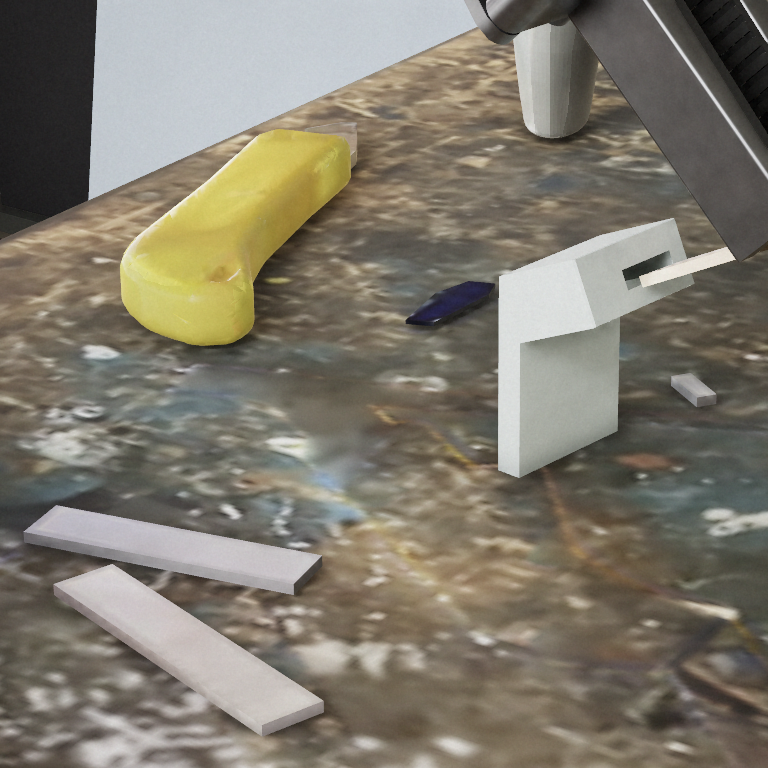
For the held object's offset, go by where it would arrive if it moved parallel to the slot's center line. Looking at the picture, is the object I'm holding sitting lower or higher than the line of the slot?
lower

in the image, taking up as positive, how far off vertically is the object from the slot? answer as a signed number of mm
-2 mm

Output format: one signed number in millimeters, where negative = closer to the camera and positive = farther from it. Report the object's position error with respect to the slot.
2

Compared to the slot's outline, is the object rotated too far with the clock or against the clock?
with

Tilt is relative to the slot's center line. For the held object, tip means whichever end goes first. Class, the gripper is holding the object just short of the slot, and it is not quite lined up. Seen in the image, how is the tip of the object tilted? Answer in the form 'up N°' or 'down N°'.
down 4°

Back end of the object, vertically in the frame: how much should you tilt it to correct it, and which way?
4°, down

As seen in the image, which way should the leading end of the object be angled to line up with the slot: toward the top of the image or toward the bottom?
top
